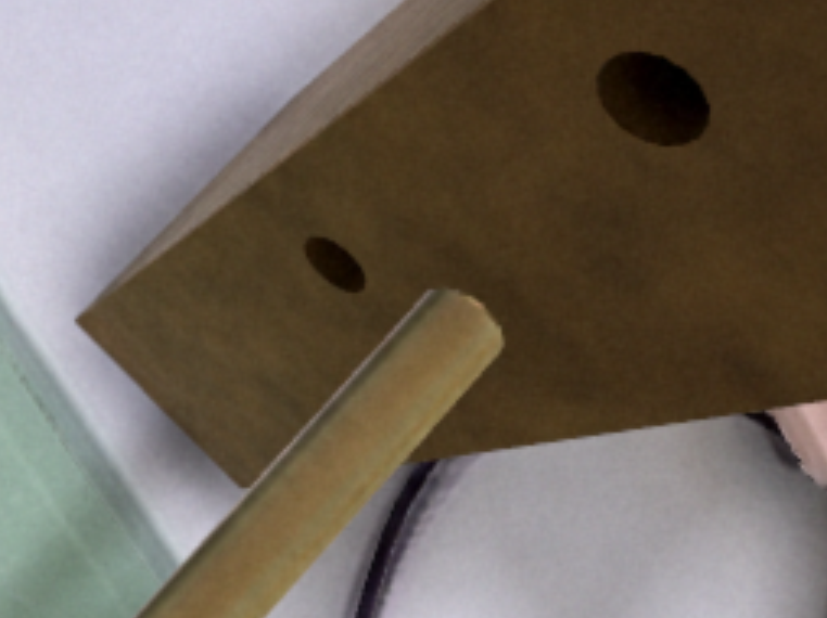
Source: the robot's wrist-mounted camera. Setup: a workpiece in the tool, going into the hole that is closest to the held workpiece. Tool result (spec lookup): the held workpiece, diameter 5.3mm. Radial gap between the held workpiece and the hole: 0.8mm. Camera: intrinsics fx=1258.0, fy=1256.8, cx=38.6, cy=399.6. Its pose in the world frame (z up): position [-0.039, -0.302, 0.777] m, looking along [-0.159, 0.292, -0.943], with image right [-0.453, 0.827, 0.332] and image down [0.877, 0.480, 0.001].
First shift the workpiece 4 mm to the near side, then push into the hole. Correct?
Not yet. Swing the workpiece's tail end 4° to the near side, pivoting on its leading end. Then make that move, and guide it straight in.
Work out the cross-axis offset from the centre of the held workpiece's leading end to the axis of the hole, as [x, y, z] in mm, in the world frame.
[-0.6, -1.8, 3.2]
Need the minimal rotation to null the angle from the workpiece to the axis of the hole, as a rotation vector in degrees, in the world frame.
[-1, -4, -1]
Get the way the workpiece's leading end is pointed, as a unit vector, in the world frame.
[-0.96, 0.27, 0.07]
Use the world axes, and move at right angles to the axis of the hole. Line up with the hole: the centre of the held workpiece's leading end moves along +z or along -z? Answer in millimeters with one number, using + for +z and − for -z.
3
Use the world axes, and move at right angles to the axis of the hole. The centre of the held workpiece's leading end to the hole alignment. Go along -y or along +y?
-y
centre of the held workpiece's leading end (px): [469, 315]
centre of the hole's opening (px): [651, 100]
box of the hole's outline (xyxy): [596, 51, 709, 145]
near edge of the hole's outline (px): [680, 66]
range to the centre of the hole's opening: 8.4 cm
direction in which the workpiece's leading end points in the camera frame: [0.68, -0.71, 0.16]
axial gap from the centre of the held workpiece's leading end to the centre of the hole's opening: 16 mm
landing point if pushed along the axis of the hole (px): [626, 135]
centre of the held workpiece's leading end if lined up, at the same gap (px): [488, 286]
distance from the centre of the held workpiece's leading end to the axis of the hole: 4 mm
